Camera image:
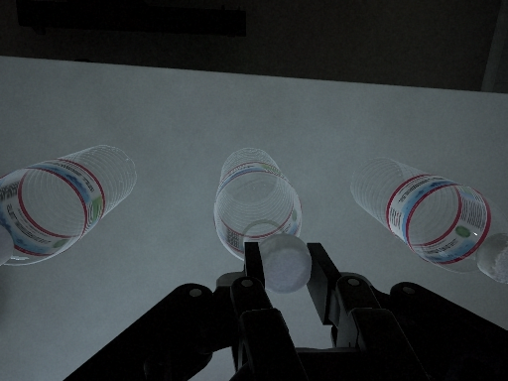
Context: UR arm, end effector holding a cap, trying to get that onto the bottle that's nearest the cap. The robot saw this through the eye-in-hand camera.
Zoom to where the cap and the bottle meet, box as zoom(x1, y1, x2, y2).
zoom(210, 170, 340, 300)
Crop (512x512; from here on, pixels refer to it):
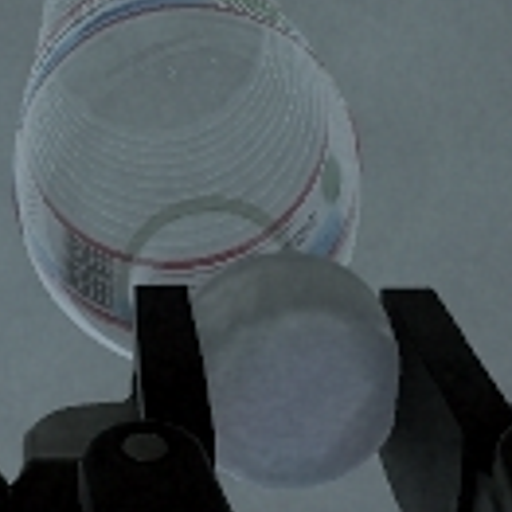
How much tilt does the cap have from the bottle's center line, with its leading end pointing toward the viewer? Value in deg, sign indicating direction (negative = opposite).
2
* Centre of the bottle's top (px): [216, 317]
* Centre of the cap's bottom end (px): [281, 349]
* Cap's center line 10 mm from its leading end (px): [292, 390]
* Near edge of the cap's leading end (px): [257, 252]
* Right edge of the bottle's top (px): [294, 297]
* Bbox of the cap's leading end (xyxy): [172, 249, 389, 444]
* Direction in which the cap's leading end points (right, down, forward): [-0.05, -0.30, 0.95]
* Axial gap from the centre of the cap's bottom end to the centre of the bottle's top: 14.6 mm
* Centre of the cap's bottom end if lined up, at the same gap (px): [226, 367]
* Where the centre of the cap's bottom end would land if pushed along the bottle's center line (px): [266, 300]
